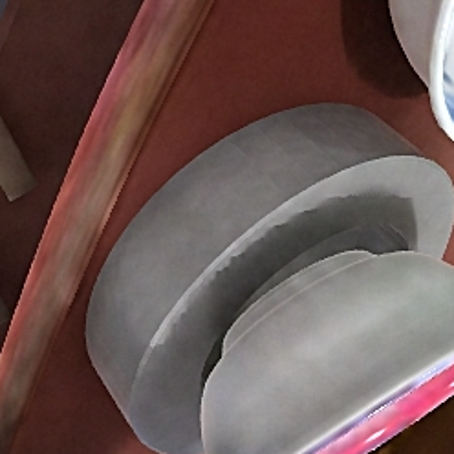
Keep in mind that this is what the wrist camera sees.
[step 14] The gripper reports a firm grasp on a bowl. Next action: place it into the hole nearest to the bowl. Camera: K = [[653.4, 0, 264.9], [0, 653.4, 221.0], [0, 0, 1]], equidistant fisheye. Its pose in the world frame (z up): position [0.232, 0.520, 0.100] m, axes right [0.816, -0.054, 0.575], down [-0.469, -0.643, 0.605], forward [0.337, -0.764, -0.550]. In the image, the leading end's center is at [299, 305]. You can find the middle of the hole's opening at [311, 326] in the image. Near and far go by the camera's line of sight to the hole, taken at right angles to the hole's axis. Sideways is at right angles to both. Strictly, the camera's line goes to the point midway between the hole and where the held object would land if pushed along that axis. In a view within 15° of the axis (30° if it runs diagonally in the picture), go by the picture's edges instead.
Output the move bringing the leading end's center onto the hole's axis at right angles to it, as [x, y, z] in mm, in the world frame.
[9.3, -29.1, 0.0]

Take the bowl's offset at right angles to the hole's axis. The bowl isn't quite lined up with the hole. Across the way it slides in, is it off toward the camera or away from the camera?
toward

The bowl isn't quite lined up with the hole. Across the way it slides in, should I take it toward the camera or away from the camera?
away

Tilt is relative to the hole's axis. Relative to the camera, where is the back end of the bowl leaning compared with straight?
Away from the camera

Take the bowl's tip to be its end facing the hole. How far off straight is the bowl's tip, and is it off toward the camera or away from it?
8.6°, toward the camera

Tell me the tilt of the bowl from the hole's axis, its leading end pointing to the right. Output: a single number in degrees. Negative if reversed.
8.3

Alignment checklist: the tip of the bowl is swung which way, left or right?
right

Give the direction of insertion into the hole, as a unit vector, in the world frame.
[0.00, 0.00, -1.00]

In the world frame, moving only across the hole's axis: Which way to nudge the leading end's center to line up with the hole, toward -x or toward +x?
+x

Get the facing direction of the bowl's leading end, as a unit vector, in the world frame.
[0.08, 0.19, -0.98]

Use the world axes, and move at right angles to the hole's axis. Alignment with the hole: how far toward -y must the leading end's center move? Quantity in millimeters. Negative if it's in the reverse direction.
29.1
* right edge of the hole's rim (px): [406, 239]
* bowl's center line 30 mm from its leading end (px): [369, 411]
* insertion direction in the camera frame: [-0.57, -0.61, 0.55]
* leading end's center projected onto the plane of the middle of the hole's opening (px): [281, 285]
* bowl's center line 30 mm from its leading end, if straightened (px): [382, 397]
